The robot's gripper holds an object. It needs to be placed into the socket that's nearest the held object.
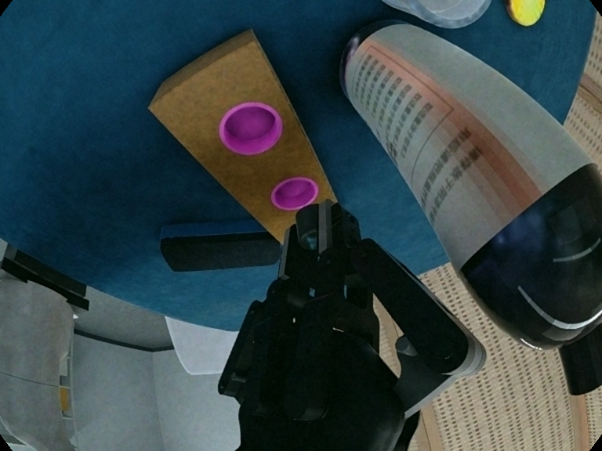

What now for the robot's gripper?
Swing the object's rear end 5 degrees to the right, pivoting on its leading end. Move the object 8 mm to the left and 2 mm further from the camera. Then guide it straight in.
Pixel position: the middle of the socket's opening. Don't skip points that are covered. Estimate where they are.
[294, 194]
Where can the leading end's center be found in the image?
[313, 215]
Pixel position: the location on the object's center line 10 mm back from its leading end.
[316, 229]
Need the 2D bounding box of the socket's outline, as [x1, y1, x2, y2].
[274, 179, 315, 208]
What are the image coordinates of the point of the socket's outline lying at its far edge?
[298, 206]
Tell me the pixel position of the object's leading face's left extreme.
[295, 219]
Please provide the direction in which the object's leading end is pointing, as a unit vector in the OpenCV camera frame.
[-0.13, -0.82, 0.56]
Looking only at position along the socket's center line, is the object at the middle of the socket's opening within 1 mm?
no
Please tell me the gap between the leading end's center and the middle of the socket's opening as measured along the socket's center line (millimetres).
22 mm
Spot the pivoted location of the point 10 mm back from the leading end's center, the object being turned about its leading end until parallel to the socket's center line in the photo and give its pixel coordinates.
[317, 228]
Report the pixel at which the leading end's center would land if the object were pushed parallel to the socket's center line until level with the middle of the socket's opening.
[305, 189]
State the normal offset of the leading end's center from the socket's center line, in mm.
8 mm
